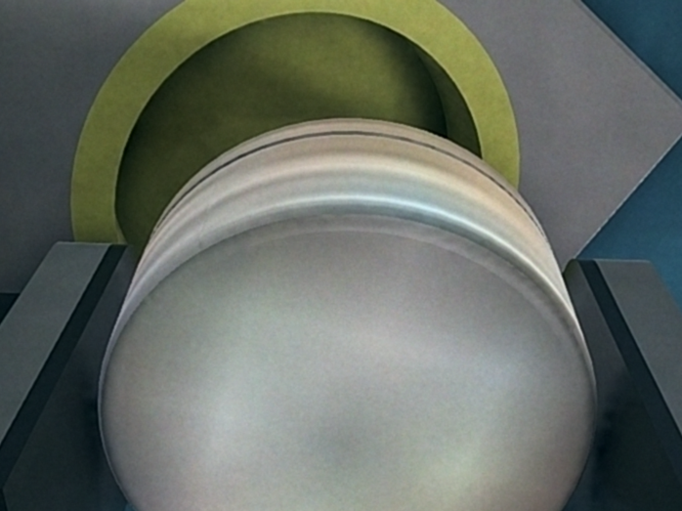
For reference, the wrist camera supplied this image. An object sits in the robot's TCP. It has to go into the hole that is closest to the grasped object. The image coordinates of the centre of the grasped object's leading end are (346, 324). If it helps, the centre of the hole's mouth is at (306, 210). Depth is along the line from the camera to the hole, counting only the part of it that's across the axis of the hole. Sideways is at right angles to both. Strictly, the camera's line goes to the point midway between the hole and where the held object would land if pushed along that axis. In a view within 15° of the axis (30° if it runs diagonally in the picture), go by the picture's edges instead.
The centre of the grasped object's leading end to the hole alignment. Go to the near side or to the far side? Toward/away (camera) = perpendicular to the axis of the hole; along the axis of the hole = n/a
near side
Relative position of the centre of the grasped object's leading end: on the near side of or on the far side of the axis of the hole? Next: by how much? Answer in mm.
far side, 3.8 mm
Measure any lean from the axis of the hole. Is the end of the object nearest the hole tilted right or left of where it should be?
right
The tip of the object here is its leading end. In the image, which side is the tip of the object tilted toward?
Right
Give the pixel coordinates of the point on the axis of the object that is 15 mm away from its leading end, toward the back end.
(345, 415)
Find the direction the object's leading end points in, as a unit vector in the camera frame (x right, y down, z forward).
[0.03, -0.55, 0.83]
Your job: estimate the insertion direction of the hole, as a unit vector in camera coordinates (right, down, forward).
[-0.24, -0.53, 0.82]
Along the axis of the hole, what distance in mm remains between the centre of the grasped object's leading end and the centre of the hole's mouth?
18.2 mm
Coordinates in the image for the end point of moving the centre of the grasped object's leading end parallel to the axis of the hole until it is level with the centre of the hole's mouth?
(304, 247)
